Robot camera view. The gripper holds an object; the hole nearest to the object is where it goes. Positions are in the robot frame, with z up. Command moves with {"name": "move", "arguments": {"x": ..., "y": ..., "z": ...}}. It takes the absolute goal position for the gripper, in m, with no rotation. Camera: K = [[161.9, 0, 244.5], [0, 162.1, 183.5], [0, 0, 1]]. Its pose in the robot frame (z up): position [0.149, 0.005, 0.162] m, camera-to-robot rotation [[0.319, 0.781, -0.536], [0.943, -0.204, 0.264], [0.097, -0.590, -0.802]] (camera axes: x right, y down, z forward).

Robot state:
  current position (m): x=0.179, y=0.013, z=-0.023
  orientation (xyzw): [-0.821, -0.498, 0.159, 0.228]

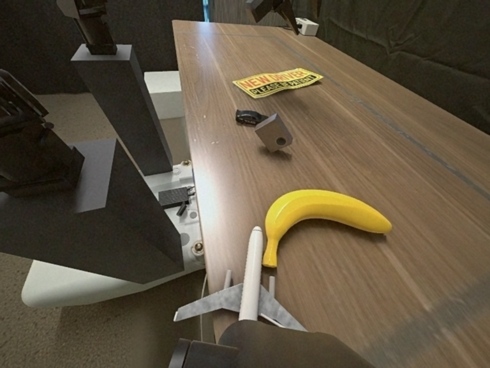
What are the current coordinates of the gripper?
x=0.179, y=0.013, z=-0.023
